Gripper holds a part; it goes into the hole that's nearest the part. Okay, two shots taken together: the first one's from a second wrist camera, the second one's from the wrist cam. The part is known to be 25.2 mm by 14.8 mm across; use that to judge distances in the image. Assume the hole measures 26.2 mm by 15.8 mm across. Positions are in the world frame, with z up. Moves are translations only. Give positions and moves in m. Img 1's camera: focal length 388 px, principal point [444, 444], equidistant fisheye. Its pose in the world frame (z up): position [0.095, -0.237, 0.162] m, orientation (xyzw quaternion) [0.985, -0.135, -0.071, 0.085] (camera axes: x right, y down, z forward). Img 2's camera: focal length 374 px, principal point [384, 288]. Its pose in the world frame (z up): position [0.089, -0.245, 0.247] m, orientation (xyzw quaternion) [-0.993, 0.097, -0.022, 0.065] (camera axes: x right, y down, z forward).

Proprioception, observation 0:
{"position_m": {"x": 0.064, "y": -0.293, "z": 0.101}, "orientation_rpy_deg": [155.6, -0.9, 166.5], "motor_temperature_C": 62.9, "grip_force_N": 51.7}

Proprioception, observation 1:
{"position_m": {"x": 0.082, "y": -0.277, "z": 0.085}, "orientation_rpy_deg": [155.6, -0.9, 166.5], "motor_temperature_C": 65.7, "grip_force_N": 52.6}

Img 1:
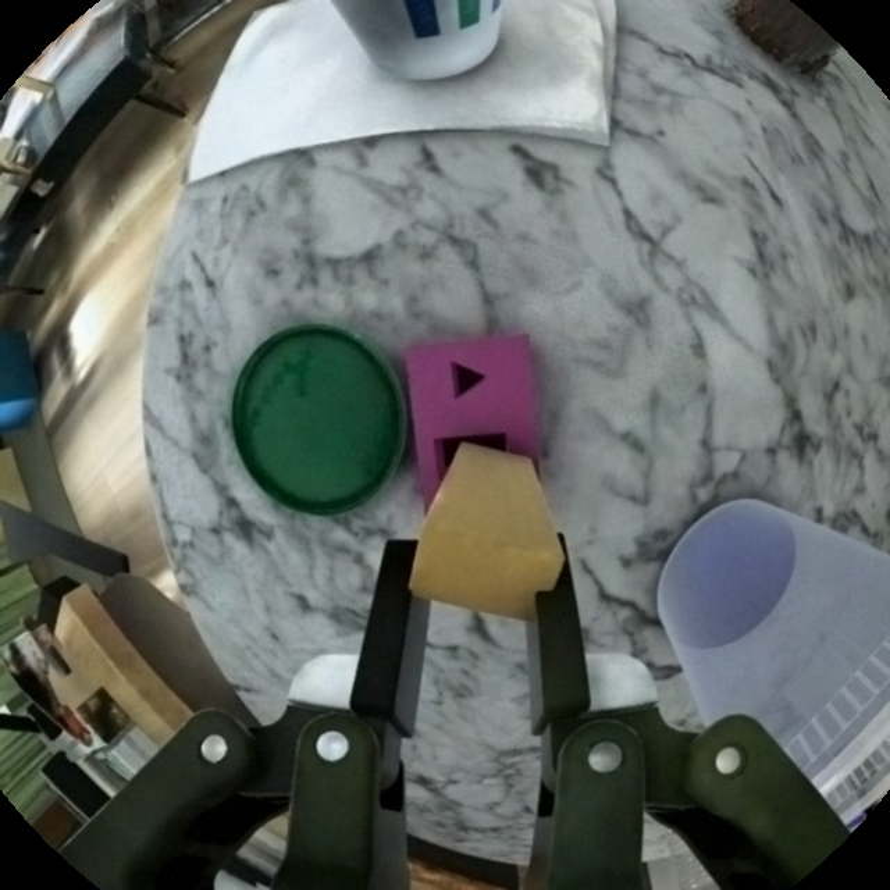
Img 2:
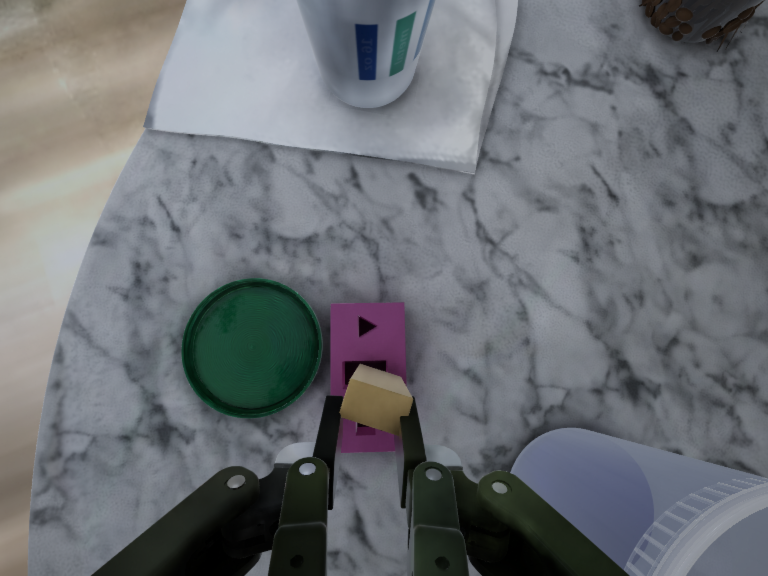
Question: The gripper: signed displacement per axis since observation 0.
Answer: {"x": 0.018, "y": 0.016, "z": -0.016}
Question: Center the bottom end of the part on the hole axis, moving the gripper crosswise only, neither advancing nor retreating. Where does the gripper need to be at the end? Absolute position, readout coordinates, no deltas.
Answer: {"x": 0.076, "y": -0.272, "z": 0.085}
